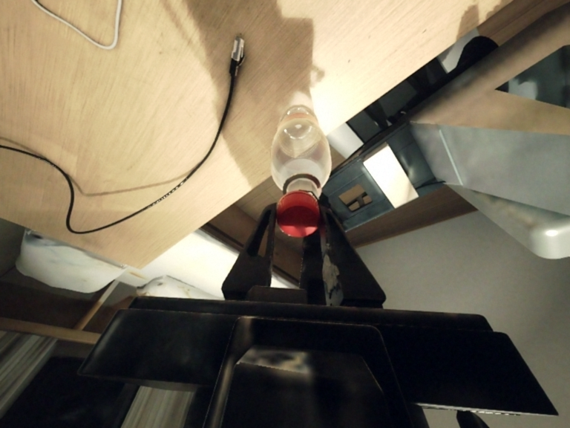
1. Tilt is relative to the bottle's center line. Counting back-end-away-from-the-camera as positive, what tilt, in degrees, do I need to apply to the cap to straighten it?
10 degrees
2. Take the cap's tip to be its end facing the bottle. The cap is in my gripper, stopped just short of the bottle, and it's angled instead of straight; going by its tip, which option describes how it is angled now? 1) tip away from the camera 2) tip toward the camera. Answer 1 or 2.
1
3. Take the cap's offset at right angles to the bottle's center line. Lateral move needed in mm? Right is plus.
4 mm
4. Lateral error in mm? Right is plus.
-4 mm
